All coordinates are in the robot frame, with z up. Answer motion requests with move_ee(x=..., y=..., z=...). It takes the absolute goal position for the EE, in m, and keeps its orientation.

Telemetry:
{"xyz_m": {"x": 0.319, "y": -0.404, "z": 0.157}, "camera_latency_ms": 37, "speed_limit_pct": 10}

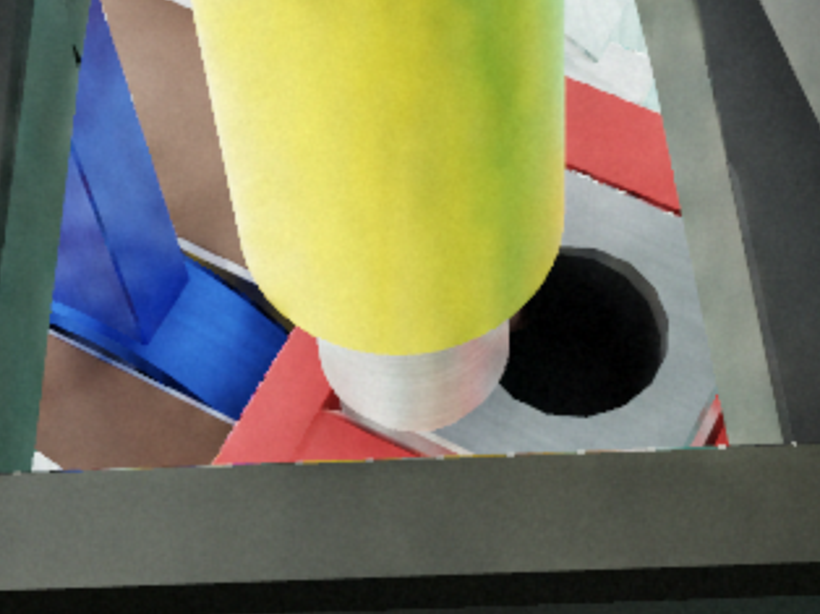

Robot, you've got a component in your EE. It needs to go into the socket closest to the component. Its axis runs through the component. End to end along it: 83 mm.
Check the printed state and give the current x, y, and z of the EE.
{"x": 0.319, "y": -0.404, "z": 0.157}
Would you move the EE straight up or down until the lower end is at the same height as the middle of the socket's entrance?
move_ee(x=0.319, y=-0.404, z=0.150)
